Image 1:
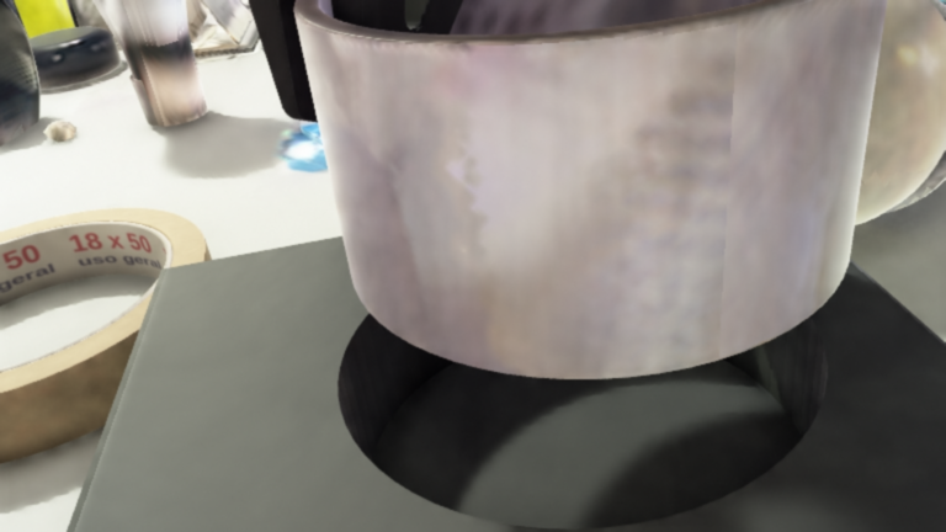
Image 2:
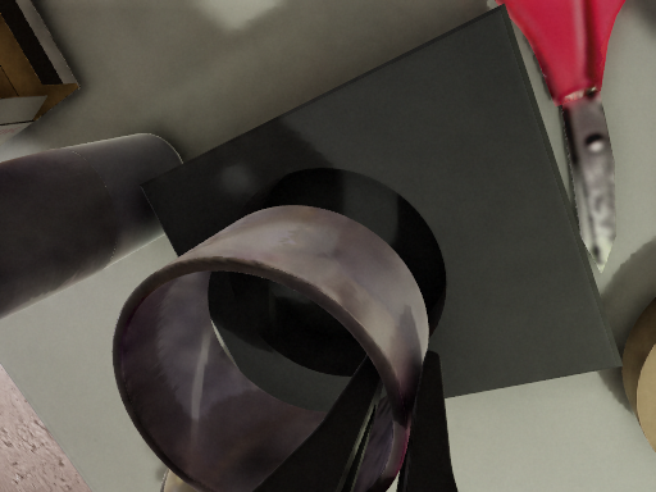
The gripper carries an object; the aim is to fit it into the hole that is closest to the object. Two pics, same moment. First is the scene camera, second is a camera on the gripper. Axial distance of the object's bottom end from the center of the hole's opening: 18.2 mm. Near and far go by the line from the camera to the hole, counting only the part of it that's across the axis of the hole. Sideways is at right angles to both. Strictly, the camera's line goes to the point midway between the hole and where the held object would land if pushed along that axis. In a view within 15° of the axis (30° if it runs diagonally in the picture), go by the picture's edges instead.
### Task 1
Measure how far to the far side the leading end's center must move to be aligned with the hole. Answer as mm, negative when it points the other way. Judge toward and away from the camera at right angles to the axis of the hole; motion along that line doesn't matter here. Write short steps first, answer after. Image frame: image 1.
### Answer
Image 1: leading end at (588, 231), hole at (571, 342)
Image 2: leading end at (306, 320), hole at (330, 280)
Let g be the gap along the axis, d the offset away from image 1's camera, and s the offset to the right in image 1
s ≈ 4.2 mm
In image 1 it looks 18.3 mm out along the axis: 0.8 g + 0.6 d - 0.01 s = 18.3
In image 2 it looks 1.1 mm across the axis (right is positive): 0.68 d - 0.73 s = 1.1
Solving: g = 18.3 mm, d = 6.1 mm
Final answer: -6.1
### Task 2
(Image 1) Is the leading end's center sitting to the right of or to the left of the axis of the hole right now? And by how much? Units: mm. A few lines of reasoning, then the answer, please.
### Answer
Leading end at (588, 231), hole at (571, 342)
Gap along the axis ≈ 18.2 mm
Pushed straight in, it lands at (594, 320)
Its miss has a component of 24.4 px right
Scale that way ≈ 5.76 px/mm
Offset = 24.4 / 5.76 = 4.2 mm
Final answer: 4.2 mm right
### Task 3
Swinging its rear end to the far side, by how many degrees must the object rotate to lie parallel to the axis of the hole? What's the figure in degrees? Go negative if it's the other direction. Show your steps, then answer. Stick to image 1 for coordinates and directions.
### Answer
If it were straight, the object would be seen about 61° from end-on
It's seen about 62° from end-on
Its rear end leans 62 - 61 = 1° to the far side, so its leading end points to the near side
Final answer: -1
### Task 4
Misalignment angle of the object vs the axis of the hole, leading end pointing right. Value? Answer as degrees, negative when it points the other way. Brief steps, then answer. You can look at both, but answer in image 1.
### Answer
Leading end at (588, 231)
30 mm back along its center line: (579, 53)
If it were straight, that would be at (577, 54)
The difference has a component of 2.5 px right
At about 6.83 px/mm, that's 2.5 / 6.83 = 0.4 mm
Its rear end leans asin(0.4 / 30) = 1° that way, so its leading end points left
Final answer: -1
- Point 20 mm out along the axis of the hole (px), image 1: (563, 242)
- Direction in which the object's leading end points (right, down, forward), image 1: [0.11, 0.86, 0.50]
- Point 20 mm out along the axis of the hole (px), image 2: (312, 305)
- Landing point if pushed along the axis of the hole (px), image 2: (322, 296)
